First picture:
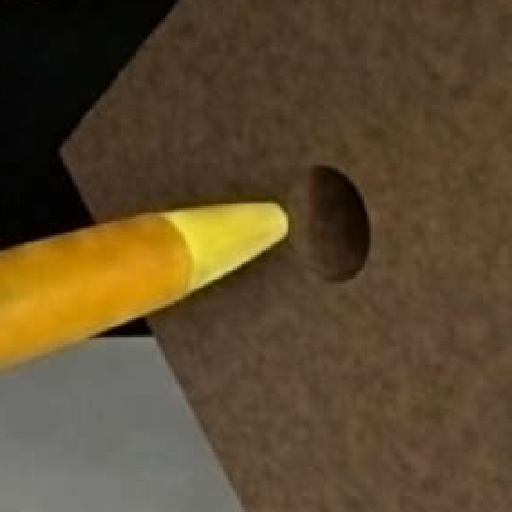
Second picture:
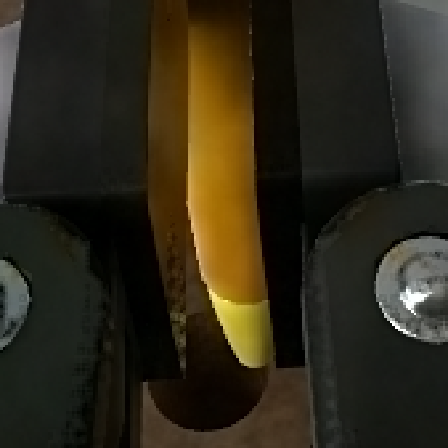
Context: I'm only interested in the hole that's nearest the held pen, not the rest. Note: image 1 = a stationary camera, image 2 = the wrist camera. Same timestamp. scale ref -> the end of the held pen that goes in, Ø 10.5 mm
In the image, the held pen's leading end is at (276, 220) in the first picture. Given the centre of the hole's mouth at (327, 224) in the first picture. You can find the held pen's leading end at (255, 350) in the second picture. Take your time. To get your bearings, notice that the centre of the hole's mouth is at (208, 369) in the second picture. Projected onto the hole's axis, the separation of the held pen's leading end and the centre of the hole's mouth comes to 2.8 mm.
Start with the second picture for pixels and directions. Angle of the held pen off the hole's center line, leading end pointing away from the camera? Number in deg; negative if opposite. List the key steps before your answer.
If it were straight, the held pen would be seen about 26° from end-on
It's seen about 31° from end-on
Its rear end leans 31 - 26 = 5° away from the camera, so its leading end points toward the camera
Answer: -5

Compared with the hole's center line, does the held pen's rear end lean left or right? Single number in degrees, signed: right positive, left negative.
1
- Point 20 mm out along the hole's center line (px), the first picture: (184, 258)
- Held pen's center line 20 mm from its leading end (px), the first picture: (128, 268)
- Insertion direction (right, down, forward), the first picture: [0.65, -0.25, 0.72]
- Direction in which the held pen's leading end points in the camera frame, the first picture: [0.66, -0.32, 0.68]
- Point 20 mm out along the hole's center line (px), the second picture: (191, 272)
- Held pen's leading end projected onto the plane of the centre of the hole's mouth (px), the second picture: (257, 362)
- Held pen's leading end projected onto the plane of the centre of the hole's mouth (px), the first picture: (294, 216)

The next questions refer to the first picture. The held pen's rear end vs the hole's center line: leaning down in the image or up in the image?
Down

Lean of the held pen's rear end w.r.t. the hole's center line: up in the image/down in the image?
Down
